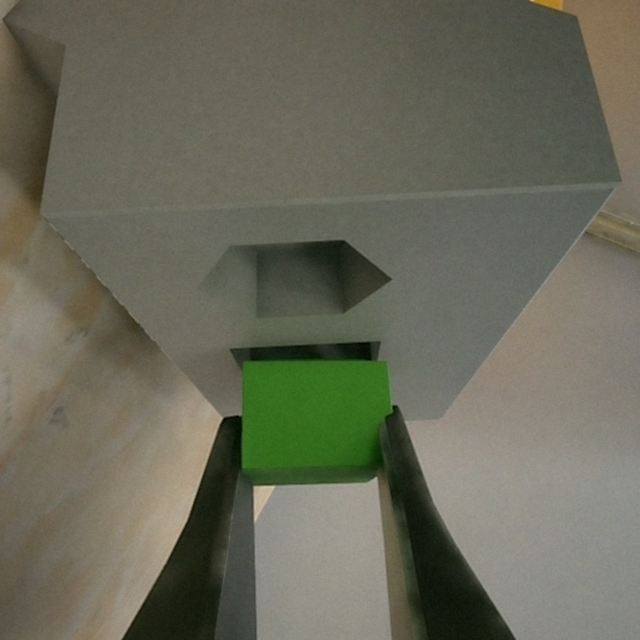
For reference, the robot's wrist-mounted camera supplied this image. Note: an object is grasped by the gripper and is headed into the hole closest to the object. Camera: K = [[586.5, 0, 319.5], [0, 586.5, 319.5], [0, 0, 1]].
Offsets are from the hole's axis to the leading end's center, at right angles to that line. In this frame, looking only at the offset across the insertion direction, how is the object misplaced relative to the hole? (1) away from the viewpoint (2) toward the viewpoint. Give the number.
2
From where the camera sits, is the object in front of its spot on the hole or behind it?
in front
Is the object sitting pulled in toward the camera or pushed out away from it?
Pulled in toward the camera, 1.6 mm.
